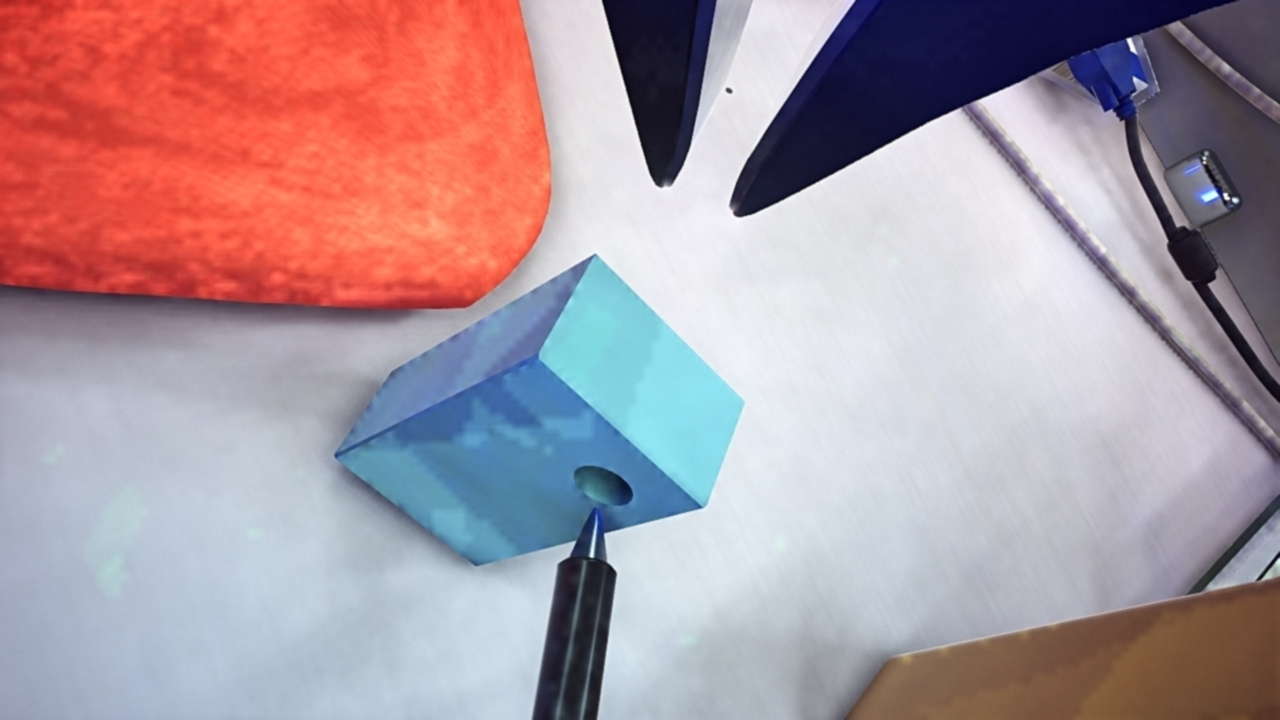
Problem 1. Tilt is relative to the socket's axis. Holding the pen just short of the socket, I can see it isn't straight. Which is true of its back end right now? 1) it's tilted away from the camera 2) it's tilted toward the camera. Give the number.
1
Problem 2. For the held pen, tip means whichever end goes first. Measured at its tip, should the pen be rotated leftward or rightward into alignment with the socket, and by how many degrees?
Rightward, 15°
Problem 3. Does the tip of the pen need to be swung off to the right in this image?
Yes.
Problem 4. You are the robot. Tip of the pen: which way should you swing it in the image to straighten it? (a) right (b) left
a
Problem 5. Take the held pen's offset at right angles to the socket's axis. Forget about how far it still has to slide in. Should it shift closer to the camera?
Yes
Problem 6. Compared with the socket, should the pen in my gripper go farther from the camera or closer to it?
It should go closer to the camera.
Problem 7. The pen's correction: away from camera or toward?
Toward the camera.
